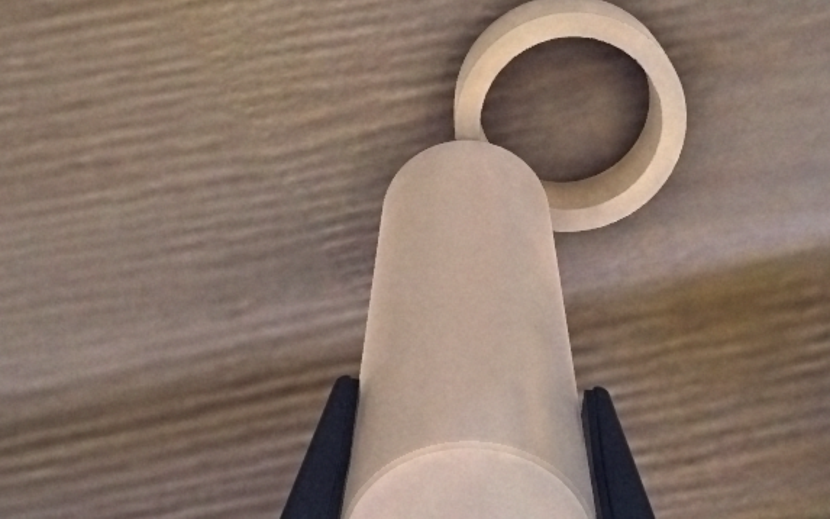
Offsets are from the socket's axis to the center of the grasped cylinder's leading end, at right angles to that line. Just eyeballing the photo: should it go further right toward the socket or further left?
It should go further right.
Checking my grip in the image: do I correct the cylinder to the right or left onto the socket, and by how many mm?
Right, 21.2 mm
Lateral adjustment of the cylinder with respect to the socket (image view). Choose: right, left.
Right
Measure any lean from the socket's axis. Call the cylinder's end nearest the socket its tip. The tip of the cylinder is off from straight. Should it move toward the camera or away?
away
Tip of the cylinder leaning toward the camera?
Yes
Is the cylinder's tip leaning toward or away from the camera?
It's leaning toward the camera.
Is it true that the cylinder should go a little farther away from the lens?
No
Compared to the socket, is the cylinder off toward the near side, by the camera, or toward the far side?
Toward the far side, 13.4 mm.
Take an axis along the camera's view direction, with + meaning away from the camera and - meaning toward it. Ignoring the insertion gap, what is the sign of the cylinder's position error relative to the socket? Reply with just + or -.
+
